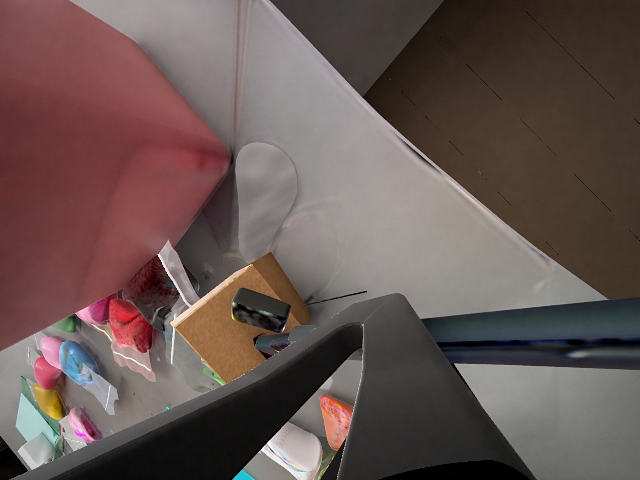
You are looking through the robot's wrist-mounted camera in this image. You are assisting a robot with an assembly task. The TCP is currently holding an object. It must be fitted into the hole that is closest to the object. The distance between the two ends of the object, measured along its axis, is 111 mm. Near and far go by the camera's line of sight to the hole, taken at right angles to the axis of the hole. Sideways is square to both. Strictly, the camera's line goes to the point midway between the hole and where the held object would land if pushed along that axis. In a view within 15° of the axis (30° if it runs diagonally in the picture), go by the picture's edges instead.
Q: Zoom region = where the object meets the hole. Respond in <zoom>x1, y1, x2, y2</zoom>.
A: <zoom>210, 290, 310, 390</zoom>
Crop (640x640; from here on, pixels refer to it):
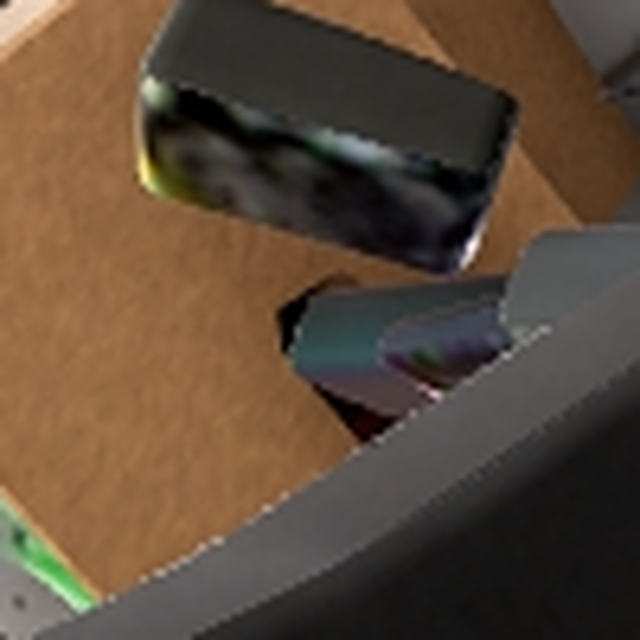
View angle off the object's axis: 30°
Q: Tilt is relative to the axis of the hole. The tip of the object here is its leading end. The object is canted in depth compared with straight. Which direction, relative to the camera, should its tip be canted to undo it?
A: Away from the camera
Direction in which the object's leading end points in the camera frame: [-0.66, 0.31, 0.68]
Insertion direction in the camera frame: [-0.54, 0.23, 0.81]
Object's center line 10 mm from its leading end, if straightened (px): (430, 383)
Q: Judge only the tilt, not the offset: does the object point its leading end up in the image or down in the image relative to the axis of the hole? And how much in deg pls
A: 9° down
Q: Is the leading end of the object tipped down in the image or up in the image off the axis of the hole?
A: Down
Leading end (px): (372, 363)
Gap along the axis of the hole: 1.5 mm
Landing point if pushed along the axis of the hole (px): (364, 361)
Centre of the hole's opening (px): (368, 371)
